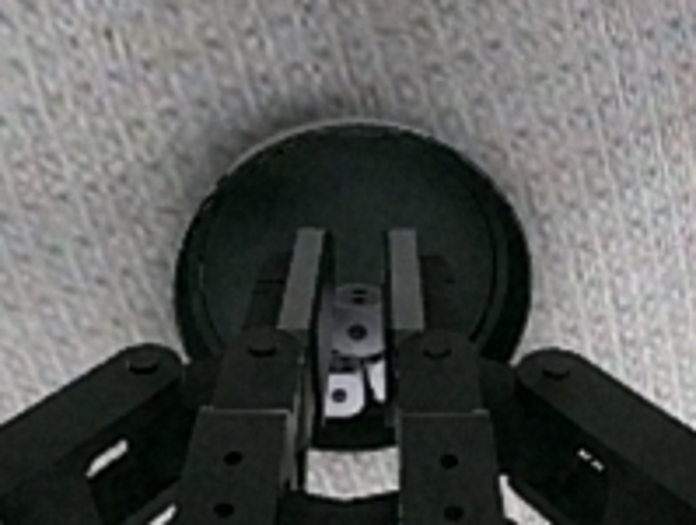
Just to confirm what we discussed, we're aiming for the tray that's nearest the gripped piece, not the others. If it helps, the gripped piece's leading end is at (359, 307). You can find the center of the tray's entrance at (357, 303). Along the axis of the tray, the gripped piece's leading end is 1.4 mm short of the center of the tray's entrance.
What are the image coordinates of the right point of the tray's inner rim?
(526, 254)

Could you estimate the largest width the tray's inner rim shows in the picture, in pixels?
351 px

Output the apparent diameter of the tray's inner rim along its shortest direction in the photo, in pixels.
317 px

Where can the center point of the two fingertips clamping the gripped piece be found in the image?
(357, 287)

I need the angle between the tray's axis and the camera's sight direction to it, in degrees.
25°

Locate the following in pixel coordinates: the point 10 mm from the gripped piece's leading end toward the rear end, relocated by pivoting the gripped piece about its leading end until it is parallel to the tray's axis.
(364, 327)

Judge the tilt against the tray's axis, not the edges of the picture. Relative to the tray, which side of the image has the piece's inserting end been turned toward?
Right

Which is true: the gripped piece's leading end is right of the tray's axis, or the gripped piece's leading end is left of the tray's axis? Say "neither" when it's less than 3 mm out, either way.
neither
